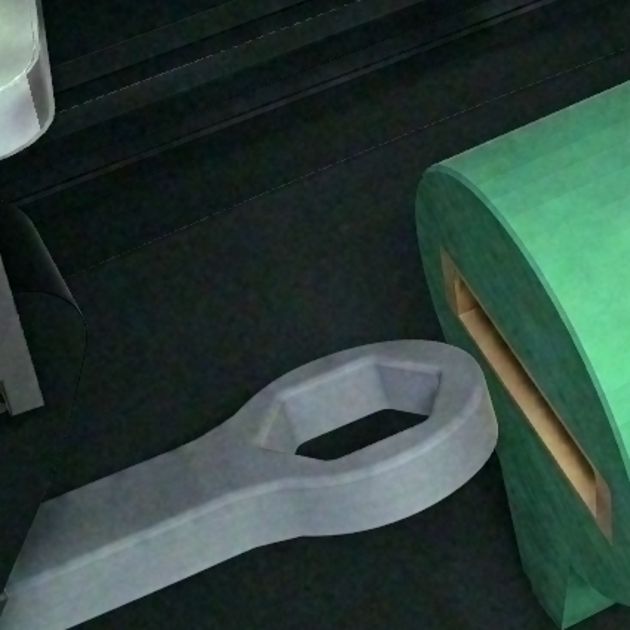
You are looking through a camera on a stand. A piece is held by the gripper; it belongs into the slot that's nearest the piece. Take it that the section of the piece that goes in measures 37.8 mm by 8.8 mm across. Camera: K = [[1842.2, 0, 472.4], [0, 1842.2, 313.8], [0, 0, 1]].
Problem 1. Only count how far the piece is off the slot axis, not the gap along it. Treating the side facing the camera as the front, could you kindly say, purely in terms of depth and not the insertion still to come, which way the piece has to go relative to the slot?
Toward the front

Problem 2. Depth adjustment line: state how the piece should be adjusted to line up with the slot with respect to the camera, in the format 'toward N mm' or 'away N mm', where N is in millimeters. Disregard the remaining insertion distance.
toward 3 mm

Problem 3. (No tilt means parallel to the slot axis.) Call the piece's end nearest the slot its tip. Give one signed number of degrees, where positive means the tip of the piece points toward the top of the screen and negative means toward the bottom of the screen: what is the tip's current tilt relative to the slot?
-2

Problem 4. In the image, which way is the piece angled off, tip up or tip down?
Tip down

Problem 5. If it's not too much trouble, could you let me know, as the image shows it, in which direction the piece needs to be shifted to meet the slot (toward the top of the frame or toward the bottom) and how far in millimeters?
Toward the bottom of the frame, 4 mm

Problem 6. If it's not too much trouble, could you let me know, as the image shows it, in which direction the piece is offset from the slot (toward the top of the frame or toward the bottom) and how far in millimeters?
Toward the top of the frame, 4 mm

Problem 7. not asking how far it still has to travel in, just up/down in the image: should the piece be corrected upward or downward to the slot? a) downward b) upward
a
